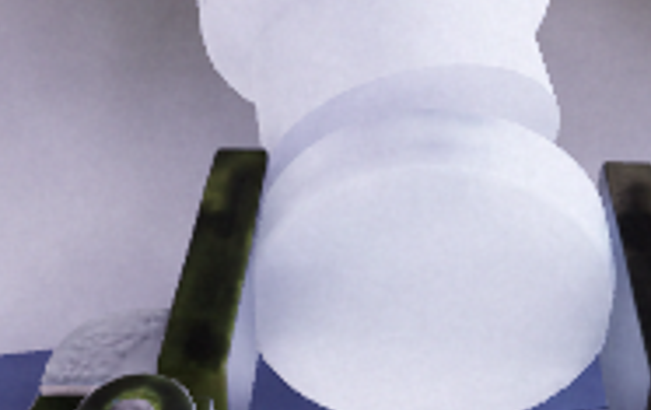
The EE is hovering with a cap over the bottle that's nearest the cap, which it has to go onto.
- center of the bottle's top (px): (417, 155)
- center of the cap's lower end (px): (433, 246)
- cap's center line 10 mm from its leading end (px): (432, 304)
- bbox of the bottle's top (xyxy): [267, 64, 560, 230]
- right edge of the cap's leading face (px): (606, 221)
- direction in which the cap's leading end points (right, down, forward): [-0.04, -0.52, 0.85]
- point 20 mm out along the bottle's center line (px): (450, 289)
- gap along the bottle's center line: 11.5 mm
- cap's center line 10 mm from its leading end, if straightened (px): (450, 316)
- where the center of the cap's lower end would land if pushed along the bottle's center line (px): (415, 173)

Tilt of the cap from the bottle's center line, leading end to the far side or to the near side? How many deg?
far side, 20°

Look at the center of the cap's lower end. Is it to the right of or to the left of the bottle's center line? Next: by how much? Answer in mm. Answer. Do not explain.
left, 0.9 mm

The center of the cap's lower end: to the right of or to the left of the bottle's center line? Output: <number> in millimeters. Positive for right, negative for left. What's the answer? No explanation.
-0.9

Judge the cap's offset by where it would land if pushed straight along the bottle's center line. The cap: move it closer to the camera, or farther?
Closer

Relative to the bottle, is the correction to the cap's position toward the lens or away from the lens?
Toward the lens

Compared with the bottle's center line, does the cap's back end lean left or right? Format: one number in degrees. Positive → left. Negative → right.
10

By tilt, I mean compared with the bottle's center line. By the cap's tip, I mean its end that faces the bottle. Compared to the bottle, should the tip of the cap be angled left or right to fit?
Left.
